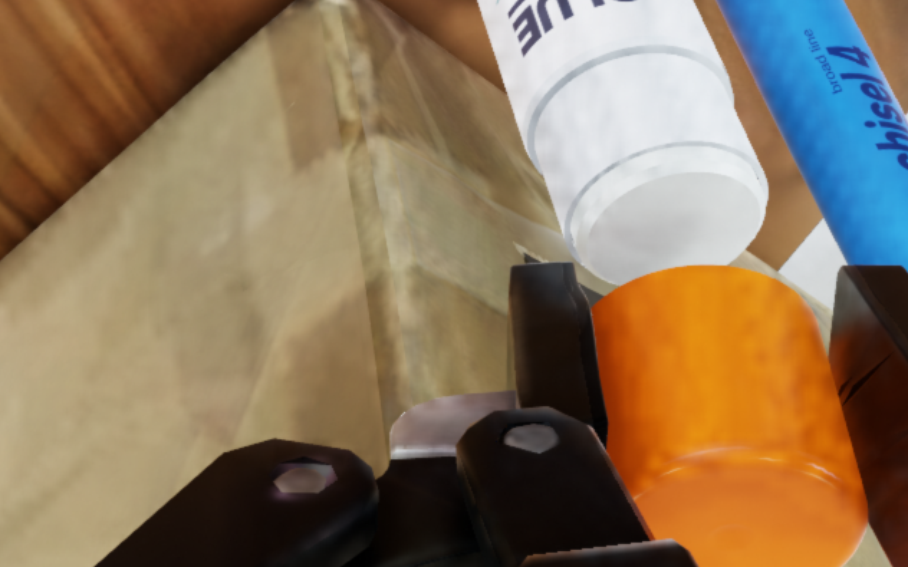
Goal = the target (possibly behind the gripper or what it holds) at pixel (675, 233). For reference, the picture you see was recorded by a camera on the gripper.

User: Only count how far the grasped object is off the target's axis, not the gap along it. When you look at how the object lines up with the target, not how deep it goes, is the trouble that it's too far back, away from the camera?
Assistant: Yes

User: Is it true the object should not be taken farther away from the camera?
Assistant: Yes

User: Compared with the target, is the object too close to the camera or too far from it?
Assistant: Too far

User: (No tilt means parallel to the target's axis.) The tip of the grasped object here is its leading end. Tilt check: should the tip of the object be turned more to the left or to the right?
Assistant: left

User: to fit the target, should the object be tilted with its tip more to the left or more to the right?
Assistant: left

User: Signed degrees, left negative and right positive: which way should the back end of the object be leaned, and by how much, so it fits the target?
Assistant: +8°

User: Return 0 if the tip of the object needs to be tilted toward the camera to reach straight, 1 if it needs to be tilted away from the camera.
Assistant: 0

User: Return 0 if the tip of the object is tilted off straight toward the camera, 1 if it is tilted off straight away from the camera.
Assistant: 1

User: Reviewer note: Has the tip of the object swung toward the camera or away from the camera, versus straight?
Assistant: The tip has swung 8° away from the camera.

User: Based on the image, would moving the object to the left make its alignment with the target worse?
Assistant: Yes

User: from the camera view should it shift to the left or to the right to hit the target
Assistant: to the right
